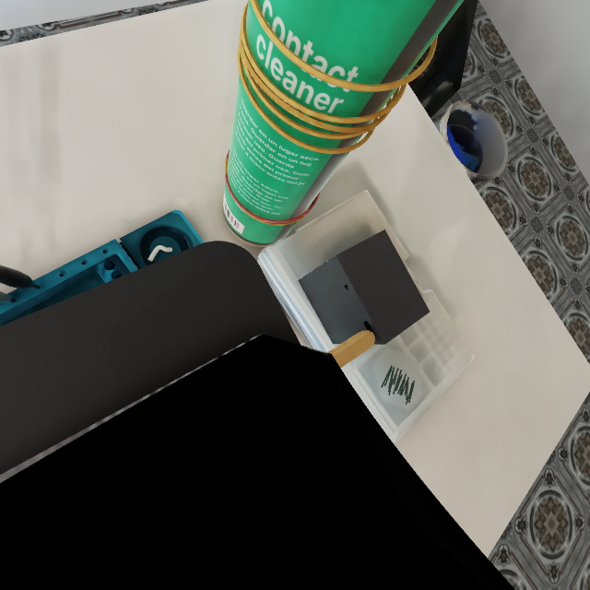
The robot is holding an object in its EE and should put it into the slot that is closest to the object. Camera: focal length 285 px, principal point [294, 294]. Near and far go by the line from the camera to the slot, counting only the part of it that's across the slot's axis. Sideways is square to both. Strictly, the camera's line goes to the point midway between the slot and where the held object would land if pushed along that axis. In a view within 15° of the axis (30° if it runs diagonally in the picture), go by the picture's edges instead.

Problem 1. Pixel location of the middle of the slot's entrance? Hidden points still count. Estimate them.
[369, 329]
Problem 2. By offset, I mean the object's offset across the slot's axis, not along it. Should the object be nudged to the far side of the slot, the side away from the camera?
Yes
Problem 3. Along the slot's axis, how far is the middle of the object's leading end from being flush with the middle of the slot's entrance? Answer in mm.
3.1 mm
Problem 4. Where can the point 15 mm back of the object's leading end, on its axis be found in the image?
[352, 348]
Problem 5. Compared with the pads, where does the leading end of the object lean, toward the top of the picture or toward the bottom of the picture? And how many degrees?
0.0°
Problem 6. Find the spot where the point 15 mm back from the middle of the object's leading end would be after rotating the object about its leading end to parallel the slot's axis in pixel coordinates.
[352, 349]
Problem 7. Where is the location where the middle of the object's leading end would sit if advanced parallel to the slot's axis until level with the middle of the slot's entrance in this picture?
[377, 331]
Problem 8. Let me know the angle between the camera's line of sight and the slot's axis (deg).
61.0°
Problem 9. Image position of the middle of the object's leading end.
[372, 334]
